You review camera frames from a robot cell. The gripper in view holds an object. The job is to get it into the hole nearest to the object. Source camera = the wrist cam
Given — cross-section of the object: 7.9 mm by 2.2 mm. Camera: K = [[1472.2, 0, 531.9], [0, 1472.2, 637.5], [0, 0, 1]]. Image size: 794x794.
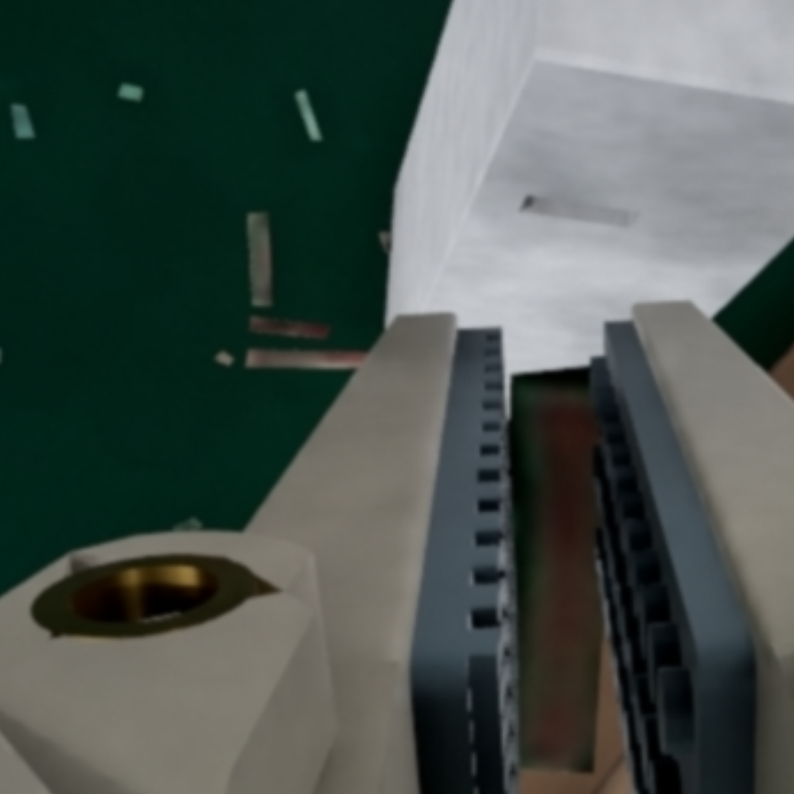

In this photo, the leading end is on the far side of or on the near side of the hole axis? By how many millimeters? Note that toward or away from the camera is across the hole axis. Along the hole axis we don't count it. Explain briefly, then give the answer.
Leading end at (565, 361), hole at (579, 212)
Gap along the axis ≈ 11.4 mm
Pushed straight in, it lands at (573, 211)
Its miss has a component of 0.1 px to the near side
Scale that way ≈ 5.73 px/mm
Offset = 0.1 / 5.73 = 0.0 mm
=> 0.0 mm

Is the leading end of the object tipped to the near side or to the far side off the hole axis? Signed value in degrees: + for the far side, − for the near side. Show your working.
If it were straight, the object would be seen about 72° from end-on
It's seen about 77° from end-on
Its rear end leans 77 - 72 = 5° to the far side, so its leading end points to the near side
=> -5

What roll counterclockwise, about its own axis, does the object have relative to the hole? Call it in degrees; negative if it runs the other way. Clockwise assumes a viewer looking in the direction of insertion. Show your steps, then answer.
Across its leading end, its midline runs from (511, 358) to (619, 364)
Matched to the hole, that would run from (512, 355) to (617, 366)
So it's rolled about 12° counterclockwise
=> 12

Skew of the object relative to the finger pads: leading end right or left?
Right

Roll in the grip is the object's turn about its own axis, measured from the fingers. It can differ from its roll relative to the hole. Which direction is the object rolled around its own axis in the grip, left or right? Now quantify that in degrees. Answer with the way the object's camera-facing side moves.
Right, 1 degree

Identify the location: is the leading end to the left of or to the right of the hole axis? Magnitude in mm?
Left, 0.5 mm
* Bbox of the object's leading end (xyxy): [511, 355, 620, 367]
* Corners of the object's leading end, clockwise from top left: (511, 355), (620, 360), (618, 367), (511, 361)
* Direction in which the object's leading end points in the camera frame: [0.05, -1.00, 0.03]
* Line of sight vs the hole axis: 66 degrees
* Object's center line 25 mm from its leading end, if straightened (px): (546, 705)
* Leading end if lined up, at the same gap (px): (571, 361)
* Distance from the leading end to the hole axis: 0.5 mm
